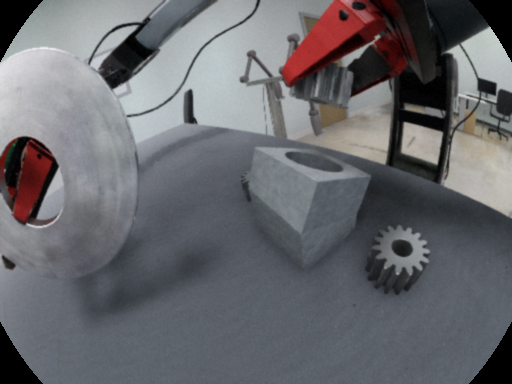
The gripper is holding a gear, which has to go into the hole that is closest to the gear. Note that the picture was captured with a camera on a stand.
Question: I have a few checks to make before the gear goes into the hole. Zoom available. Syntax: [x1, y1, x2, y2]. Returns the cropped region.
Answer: [220, 40, 370, 190]
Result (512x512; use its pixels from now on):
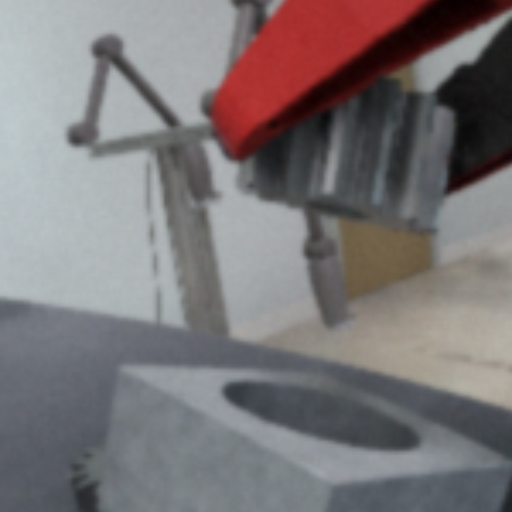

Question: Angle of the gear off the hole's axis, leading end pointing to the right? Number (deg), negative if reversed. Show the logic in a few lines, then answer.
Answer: Leading end at (336, 210)
20 mm back along its center line: (351, 119)
If it were straight, that would be at (353, 119)
The difference has a component of 1.1 px to the left
At about 4.89 px/mm, that's 1.1 / 4.89 = 0.2 mm
Its back end leans asin(0.2 / 20) = 1° that way, so its leading end points to the right
=> 1

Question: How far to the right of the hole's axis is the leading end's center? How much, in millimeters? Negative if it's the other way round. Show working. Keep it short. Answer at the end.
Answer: Leading end at (336, 210), hole at (322, 412)
Gap along the axis ≈ 41.7 mm
Pushed straight in, it lands at (295, 399)
Its miss has a component of 29.2 px to the left
Scale that way ≈ 4.68 px/mm
Offset = 29.2 / 4.68 = 6.2 mm
=> -6.2

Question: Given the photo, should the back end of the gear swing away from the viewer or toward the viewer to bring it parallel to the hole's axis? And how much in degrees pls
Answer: toward, 1°

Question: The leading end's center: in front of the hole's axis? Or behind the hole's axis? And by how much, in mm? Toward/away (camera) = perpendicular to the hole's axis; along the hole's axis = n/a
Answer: Can't tell exactly from this view: somewhere between 6.0 mm in front and 8.0 mm behind. I'd look again from closer, or from another side.

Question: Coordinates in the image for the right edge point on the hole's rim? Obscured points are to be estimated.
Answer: (421, 439)

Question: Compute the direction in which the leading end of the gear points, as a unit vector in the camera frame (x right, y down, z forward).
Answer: [-0.15, 0.90, 0.40]
